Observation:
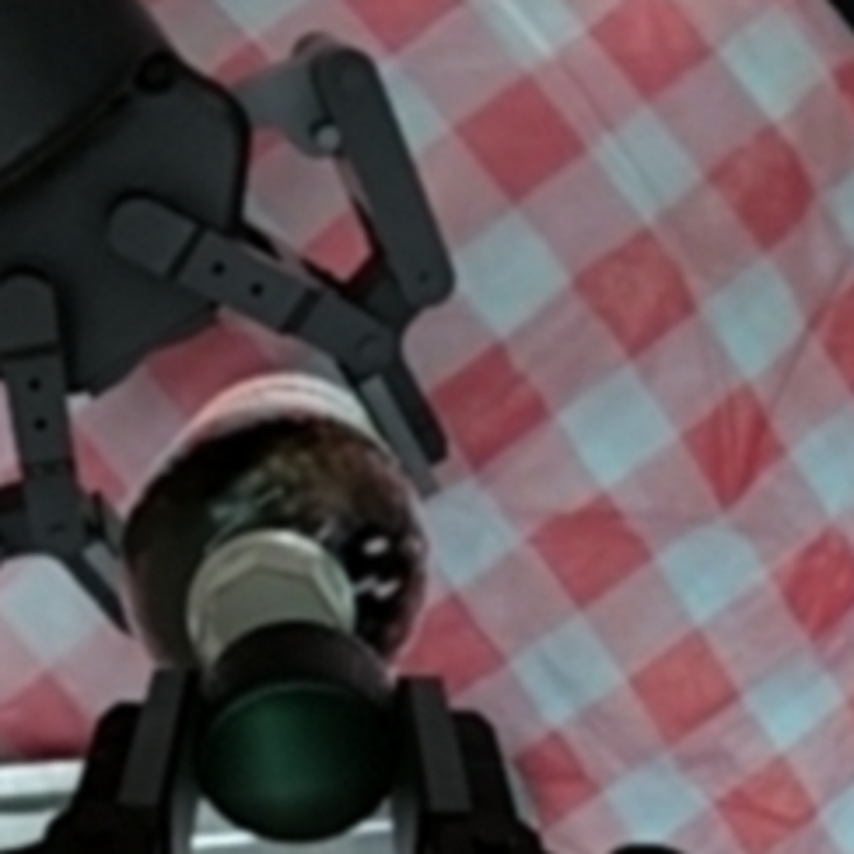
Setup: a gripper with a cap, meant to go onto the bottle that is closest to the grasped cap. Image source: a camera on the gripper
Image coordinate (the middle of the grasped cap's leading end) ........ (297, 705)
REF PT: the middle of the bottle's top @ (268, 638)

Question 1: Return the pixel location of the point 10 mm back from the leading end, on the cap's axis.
(296, 740)

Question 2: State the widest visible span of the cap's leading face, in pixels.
193

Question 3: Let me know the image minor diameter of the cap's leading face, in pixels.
166

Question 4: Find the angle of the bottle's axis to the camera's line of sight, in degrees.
16.4

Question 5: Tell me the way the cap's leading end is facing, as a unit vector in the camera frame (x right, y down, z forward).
[0.05, -0.46, 0.89]

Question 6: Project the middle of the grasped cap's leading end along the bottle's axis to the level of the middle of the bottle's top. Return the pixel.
(297, 683)

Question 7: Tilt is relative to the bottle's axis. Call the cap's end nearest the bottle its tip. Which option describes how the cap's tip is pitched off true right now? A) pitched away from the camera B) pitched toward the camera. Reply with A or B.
B

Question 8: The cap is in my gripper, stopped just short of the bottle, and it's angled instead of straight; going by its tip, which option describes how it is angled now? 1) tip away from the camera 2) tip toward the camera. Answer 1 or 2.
2

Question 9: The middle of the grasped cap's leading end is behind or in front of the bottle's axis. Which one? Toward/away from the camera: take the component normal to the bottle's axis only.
behind

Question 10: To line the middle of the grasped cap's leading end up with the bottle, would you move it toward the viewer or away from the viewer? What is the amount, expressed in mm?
7.5 mm toward
